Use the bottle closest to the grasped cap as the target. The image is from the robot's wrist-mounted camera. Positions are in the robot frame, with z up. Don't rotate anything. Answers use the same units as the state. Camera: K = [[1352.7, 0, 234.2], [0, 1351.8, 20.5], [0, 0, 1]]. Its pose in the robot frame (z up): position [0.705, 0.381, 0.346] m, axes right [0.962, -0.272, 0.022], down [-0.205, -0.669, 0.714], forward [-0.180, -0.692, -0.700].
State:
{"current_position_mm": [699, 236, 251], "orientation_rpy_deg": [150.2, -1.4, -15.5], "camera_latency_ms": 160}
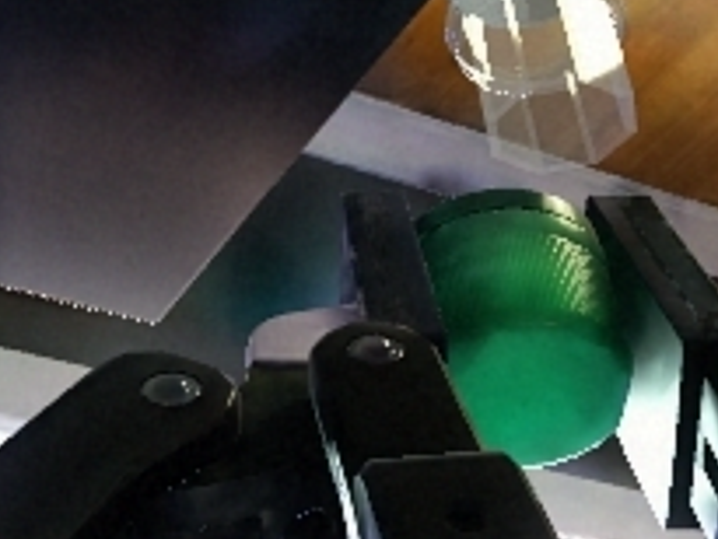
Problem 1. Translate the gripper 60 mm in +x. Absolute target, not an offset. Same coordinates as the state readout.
[759, 236, 251]
